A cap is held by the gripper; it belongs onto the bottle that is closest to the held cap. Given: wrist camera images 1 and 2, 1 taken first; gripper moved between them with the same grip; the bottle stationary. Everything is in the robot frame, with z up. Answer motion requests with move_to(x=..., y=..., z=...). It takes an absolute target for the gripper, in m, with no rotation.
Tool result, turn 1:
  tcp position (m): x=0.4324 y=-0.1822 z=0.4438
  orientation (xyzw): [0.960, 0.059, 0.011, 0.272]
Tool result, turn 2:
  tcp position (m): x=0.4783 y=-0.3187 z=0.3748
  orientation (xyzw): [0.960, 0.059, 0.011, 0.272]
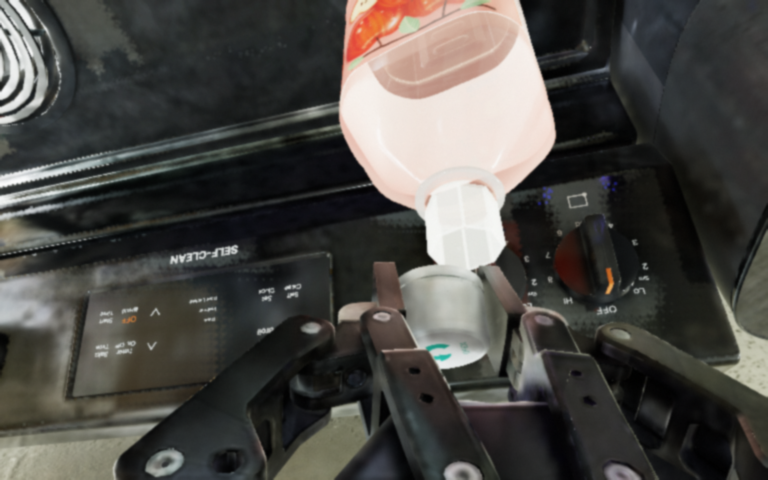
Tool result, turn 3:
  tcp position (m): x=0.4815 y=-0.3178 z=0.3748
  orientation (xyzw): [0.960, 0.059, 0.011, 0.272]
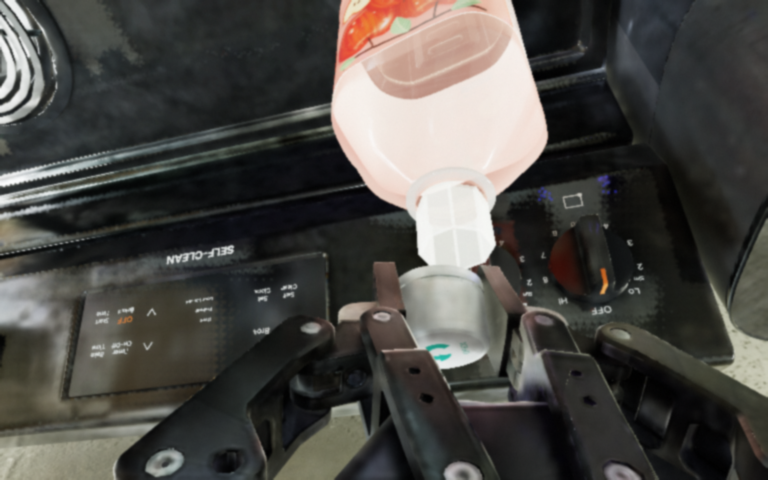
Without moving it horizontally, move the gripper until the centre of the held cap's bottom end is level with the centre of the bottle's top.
move_to(x=0.4815, y=-0.3178, z=0.3657)
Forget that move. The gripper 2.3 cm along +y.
move_to(x=0.4815, y=-0.2948, z=0.3748)
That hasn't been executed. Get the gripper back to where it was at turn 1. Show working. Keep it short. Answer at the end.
Now at x=0.4815 y=-0.3178 z=0.3748
Move by x=-0.0491 y=0.1356 z=0.0690
x: 0.4815 - 0.0491 = 0.4324
y: -0.3178 + 0.1356 = -0.1822
z: 0.3748 + 0.0690 = 0.4438
Final answer: move_to(x=0.4324, y=-0.1822, z=0.4438)
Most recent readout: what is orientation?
[0.960, 0.059, 0.011, 0.272]
